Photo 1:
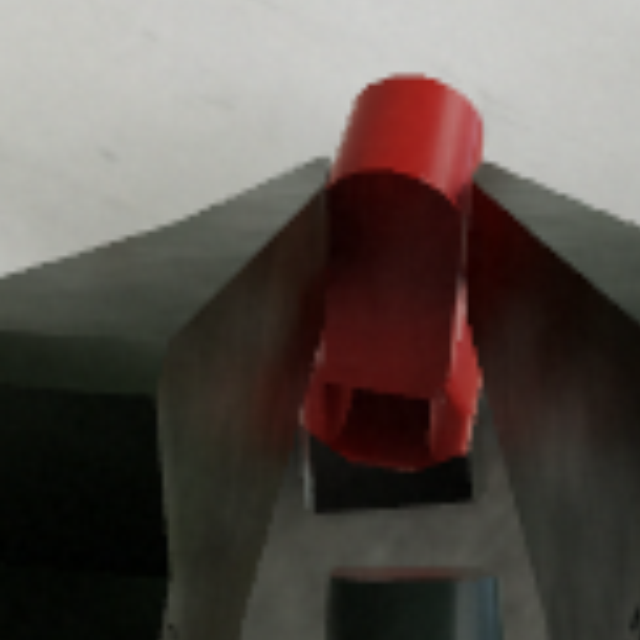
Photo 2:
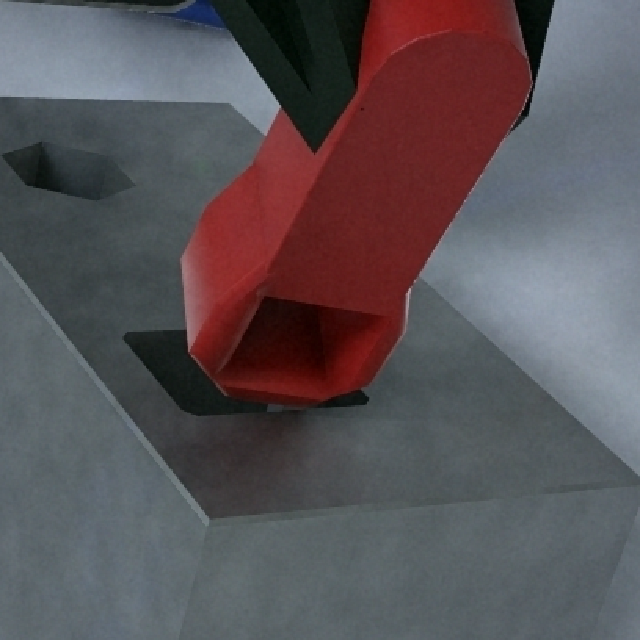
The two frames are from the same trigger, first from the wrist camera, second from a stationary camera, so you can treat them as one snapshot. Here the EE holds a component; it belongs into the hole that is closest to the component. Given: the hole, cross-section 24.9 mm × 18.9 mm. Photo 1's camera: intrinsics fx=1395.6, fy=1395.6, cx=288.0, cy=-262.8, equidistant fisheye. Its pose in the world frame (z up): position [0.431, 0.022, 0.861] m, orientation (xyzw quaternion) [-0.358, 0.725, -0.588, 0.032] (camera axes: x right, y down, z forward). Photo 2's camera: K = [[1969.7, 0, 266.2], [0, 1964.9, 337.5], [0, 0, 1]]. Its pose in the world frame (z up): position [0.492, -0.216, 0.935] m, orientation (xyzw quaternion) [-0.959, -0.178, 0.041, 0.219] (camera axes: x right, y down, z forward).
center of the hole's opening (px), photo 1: (392, 443)
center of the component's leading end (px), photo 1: (392, 425)
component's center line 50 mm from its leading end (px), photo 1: (404, 177)
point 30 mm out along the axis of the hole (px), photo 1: (393, 396)
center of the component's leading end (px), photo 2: (258, 354)
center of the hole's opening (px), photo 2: (246, 368)
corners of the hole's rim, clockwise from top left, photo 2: (117, 332), (298, 325), (375, 404), (187, 416)
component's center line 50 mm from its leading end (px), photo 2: (432, 42)
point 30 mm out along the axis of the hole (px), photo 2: (306, 133)
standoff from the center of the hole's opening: 3.1 mm
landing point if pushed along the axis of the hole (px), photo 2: (252, 377)
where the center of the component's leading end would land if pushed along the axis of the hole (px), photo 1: (392, 429)
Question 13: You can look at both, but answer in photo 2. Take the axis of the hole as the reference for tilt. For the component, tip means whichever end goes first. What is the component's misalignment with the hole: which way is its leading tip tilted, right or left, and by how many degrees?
Left, 10.1 degrees
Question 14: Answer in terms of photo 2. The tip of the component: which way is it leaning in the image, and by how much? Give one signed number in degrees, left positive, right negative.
10.1°
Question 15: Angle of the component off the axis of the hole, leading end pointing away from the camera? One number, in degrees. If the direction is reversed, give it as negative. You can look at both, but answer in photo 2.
+20.4
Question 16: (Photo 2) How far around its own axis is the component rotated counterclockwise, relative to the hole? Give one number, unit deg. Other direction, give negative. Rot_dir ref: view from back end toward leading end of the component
-16.3
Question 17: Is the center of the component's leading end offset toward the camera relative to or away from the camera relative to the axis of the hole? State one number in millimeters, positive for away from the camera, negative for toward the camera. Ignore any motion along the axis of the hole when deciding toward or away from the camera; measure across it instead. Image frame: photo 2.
-1.8
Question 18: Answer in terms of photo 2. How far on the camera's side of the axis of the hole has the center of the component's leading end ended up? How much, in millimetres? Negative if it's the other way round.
+1.8
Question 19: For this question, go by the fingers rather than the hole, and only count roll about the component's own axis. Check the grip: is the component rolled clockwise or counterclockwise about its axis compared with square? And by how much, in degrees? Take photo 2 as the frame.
clockwise, 11.3°
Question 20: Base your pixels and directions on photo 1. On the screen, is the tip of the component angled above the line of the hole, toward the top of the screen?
No
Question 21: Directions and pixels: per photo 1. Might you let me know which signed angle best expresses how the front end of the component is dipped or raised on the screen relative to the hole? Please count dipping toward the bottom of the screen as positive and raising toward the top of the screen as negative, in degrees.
+22.6°
